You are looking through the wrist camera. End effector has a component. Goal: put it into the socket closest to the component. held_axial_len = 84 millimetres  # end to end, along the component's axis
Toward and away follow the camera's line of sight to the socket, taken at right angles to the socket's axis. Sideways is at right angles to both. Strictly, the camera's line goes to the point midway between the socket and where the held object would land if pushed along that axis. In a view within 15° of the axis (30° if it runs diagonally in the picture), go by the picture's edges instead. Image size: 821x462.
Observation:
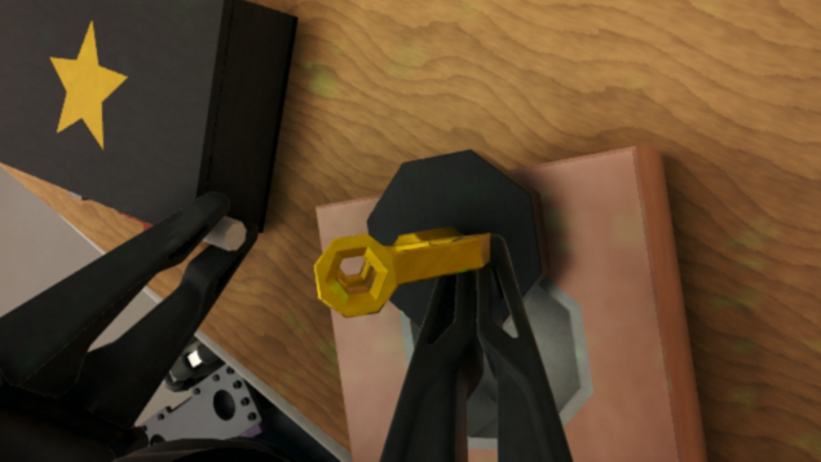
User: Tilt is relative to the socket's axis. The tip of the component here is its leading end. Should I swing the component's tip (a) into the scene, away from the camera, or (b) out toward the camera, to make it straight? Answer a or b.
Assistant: b
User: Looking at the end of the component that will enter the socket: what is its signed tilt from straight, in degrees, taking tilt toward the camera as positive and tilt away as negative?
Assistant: -4°
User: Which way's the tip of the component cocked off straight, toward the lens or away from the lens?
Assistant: Away
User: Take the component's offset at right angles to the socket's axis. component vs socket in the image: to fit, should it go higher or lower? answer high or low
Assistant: low
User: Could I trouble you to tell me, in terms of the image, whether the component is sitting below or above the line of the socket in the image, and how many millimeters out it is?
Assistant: Above, 30.2 mm
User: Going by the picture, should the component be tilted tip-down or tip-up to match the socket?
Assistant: tip-down
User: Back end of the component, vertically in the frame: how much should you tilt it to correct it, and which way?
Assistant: 2°, up
